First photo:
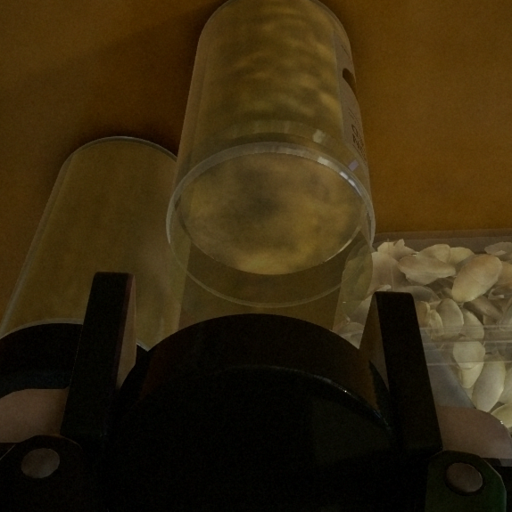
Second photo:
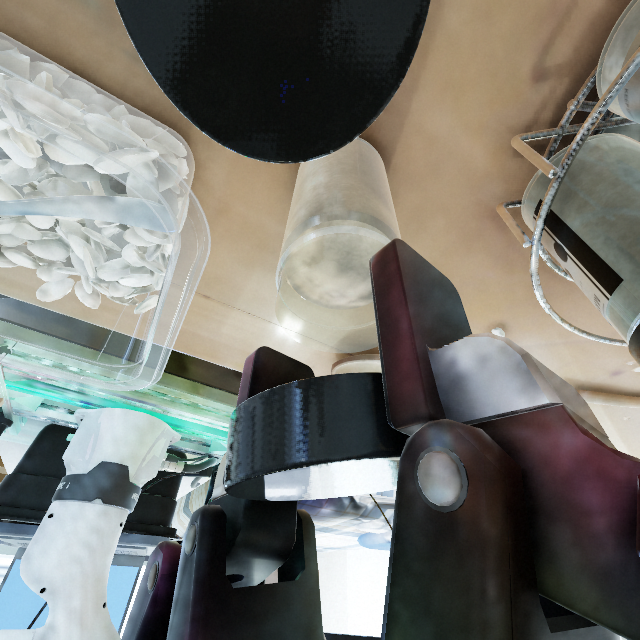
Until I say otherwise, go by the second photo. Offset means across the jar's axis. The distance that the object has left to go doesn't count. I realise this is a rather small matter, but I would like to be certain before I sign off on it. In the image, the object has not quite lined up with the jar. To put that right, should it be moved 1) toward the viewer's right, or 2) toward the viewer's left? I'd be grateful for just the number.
1

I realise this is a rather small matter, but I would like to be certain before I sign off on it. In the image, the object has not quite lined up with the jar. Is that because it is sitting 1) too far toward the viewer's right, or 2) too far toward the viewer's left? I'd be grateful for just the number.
2

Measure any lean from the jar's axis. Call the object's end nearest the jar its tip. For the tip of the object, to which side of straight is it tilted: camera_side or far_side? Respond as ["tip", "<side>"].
["tip", "camera_side"]

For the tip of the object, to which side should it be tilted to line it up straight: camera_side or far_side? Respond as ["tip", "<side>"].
["tip", "far_side"]

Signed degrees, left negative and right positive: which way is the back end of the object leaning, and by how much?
+7°

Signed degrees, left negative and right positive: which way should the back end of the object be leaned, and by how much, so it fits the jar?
-7°

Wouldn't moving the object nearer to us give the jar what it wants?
No
